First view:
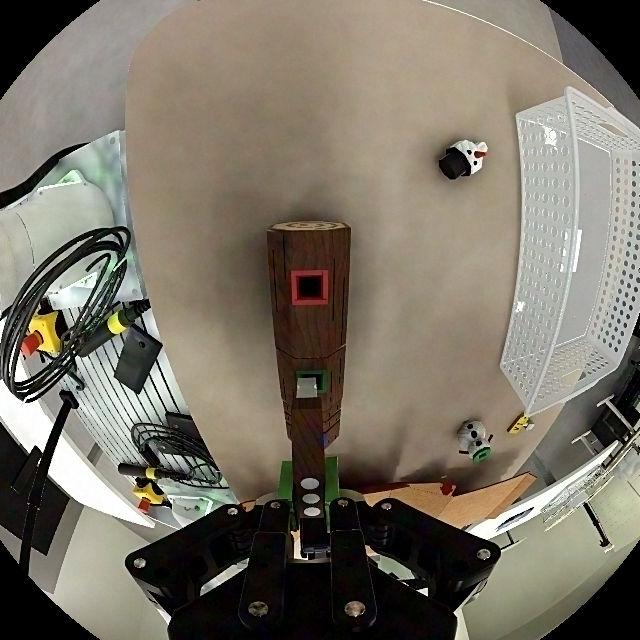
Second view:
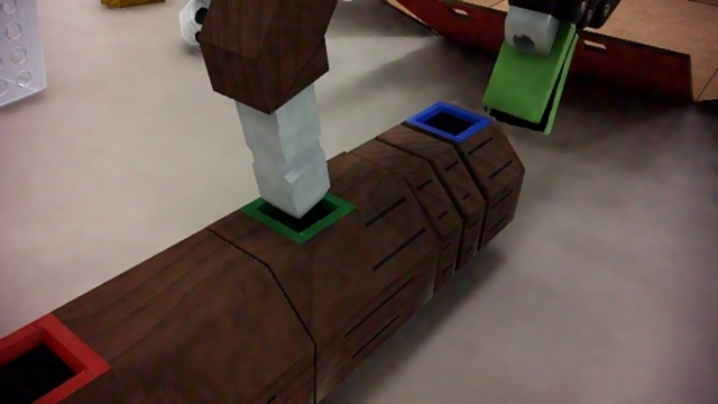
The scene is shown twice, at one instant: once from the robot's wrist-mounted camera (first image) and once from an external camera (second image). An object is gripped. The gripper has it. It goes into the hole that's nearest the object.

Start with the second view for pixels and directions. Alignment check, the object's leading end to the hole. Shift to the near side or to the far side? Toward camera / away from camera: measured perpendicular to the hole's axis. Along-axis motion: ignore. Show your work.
The second view: leading end at [297, 201], hole at [298, 208]
The first view: leading end at [307, 383], hole at [311, 382]
Let g be the gap along the axis, d the offset away from the second view's camera, and s the offset to the right in the second view
s ≈ -0.1 mm
In the second view it looks 1.5 mm out along the axis: 0.83 g + 0.56 d = 1.5
In the first view it looks -3.2 mm across the axis (right is positive): 0.68 d - 0.74 s = -3.2
Solving: g = 5.1 mm, d = -4.8 mm
Final answer: Far side
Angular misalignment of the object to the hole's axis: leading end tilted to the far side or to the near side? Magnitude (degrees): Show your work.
If it were straight, the object would be seen about 57° from end-on
It's seen about 47° from end-on
Its tail end leans 57 - 47 = 10° to the near side, so its leading end points to the far side
Final answer: 10 deg to the far side
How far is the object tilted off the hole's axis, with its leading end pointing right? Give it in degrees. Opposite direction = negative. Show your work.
Leading end at [297, 201]
30 mm back along its center line: [275, 97]
If it were straight, that would be at [297, 84]
The difference has a component of 21.5 px left
At about 4.8 px/mm, that's 21.5 / 4.8 = 4.5 mm
Its tail end leans asin(4.5 / 30) = 9° that way, so its leading end points right
Final answer: 9
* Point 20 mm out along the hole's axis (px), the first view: [312, 402]
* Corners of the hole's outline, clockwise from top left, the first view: [301, 374], [321, 374], [321, 389], [302, 389]
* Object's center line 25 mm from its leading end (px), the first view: [307, 402]
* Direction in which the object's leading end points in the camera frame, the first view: [-0.04, -0.24, 0.97]
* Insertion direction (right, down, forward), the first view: [-0.06, -0.46, 0.89]
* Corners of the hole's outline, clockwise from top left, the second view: [257, 208], [297, 186], [338, 207], [299, 231]
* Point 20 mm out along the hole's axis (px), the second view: [297, 136]
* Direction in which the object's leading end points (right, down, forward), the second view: [0.09, 0.72, 0.69]
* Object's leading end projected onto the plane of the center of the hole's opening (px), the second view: [297, 219]
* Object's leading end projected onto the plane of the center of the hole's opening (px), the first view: [307, 378]
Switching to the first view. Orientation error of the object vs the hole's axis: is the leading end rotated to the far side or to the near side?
Far side
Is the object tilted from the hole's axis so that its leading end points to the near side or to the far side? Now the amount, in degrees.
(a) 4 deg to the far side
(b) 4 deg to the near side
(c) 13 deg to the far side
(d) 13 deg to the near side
c
